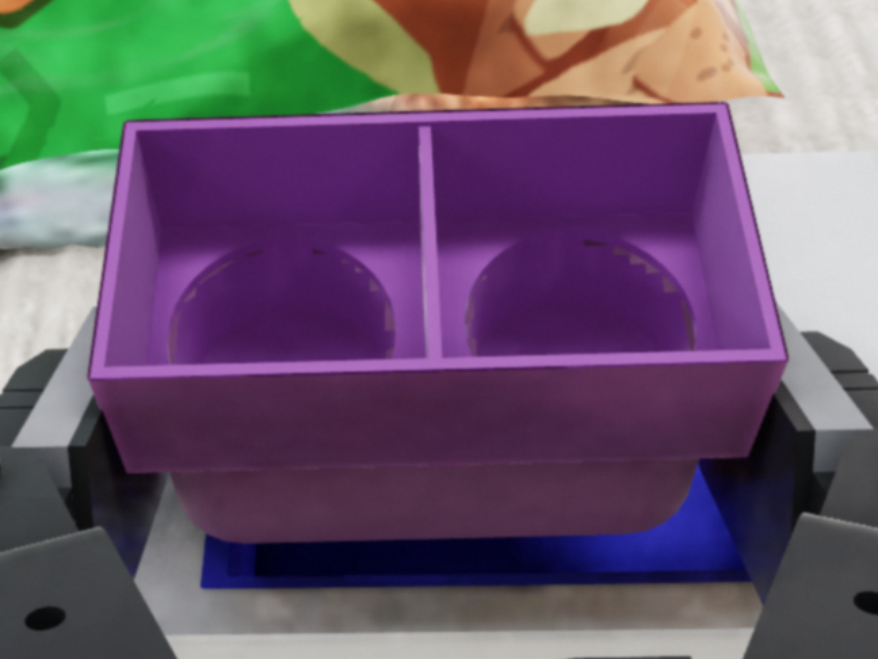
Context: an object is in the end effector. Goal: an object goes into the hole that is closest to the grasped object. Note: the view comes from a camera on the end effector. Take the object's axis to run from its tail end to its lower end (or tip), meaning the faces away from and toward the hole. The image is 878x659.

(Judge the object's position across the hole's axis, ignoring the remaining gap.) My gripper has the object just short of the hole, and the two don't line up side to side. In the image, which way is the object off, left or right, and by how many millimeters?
Left, 8.5 mm
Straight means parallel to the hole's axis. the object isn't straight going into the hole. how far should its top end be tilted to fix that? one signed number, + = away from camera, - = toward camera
+5.5°
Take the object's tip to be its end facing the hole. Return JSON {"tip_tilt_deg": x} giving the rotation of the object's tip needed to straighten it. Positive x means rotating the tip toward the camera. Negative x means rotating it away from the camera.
{"tip_tilt_deg": 5.5}
